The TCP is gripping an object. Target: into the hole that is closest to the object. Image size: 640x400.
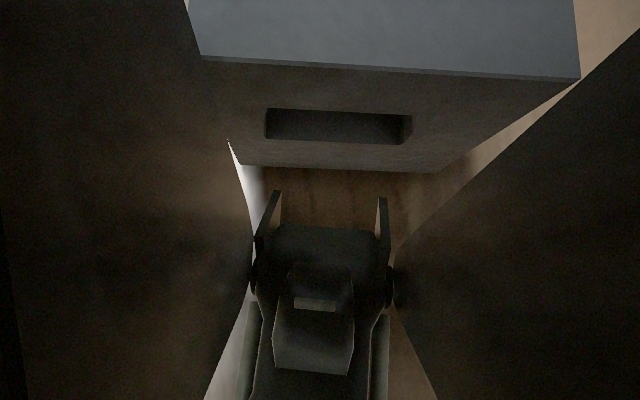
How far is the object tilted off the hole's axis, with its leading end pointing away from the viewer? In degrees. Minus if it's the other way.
9
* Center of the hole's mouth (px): [338, 128]
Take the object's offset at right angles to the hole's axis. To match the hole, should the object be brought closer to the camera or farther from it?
Closer
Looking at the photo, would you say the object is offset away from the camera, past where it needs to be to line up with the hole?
Yes
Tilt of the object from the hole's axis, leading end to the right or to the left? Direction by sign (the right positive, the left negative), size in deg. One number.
4
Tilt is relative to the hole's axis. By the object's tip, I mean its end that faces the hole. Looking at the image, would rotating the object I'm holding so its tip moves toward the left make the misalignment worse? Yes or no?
No
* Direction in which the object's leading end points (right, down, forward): [0.10, -0.94, 0.33]
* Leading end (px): [329, 193]
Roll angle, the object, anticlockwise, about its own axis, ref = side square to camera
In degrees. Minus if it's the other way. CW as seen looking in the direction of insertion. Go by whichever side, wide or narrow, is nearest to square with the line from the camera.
5
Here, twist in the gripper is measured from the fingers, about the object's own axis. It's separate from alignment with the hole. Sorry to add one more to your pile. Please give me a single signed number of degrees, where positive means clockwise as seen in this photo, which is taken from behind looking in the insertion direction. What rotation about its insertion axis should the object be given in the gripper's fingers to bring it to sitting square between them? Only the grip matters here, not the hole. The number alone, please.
9
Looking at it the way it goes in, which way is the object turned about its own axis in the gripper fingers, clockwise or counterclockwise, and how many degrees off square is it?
9° counterclockwise
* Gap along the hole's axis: 14.1 mm
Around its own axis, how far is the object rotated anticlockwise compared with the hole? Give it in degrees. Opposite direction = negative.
9
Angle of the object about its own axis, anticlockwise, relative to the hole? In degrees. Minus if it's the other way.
9
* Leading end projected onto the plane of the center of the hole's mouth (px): [330, 143]
